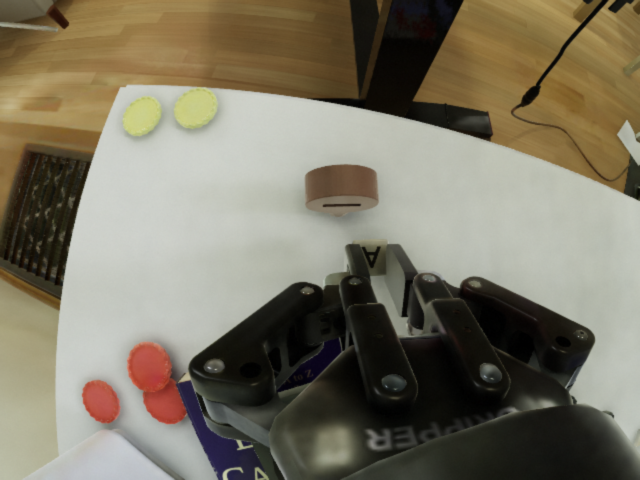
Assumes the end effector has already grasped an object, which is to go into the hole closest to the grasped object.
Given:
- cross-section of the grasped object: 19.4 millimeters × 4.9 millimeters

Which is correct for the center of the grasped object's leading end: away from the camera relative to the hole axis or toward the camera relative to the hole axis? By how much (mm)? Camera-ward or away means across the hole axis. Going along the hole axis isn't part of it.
Can't tell exactly from this view: somewhere between 1 mm toward and 8 mm away. I'd look again from closer, or from another side.

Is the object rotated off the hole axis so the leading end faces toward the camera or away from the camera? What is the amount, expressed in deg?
away, 0.9°

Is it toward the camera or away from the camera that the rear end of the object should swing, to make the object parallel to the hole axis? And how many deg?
away, 0.9°

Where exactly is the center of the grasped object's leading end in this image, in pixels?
(370, 239)

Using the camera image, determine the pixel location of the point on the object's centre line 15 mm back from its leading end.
(371, 267)

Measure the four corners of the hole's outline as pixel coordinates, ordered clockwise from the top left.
(323, 204), (361, 203), (360, 206), (322, 206)

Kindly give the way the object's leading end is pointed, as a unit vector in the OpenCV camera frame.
[-0.02, -0.99, 0.14]

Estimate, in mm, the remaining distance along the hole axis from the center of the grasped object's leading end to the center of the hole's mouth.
18 mm

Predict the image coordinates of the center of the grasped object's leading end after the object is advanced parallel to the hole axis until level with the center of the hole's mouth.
(368, 206)

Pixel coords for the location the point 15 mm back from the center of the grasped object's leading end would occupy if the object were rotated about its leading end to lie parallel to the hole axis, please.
(371, 267)

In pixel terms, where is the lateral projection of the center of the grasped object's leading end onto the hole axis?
(343, 239)

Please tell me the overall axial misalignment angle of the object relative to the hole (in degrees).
1.1°
